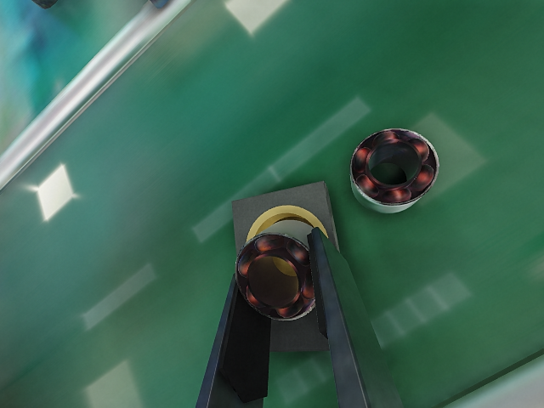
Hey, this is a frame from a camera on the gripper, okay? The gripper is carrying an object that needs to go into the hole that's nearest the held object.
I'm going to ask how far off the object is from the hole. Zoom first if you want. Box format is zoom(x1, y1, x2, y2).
zoom(230, 180, 380, 330)
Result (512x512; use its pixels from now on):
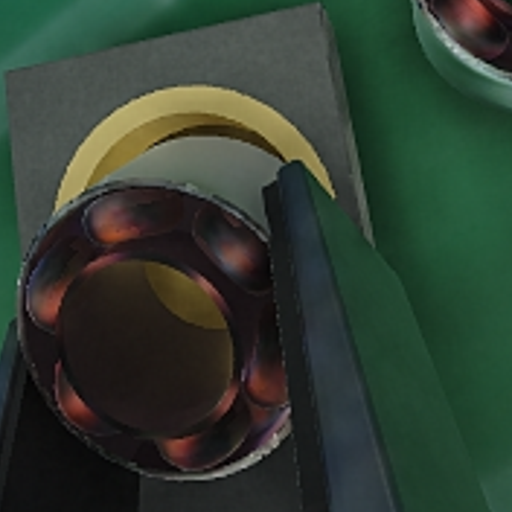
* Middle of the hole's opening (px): (188, 232)
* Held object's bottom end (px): (211, 259)
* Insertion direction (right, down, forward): [0.33, 0.18, 0.93]
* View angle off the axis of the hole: 16°
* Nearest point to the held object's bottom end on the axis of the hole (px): (177, 232)
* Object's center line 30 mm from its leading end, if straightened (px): (160, 262)
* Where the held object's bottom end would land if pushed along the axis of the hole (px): (221, 258)
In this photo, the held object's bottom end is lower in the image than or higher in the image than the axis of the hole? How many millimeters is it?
Lower, 4.7 mm
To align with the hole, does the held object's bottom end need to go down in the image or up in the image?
Up
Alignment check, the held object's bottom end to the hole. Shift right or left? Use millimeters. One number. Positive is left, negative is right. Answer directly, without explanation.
6.3
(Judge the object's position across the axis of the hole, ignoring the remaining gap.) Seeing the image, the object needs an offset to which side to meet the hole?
The left
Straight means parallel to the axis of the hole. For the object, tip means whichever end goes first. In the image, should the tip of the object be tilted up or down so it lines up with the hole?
down
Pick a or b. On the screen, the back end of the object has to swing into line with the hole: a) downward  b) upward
b
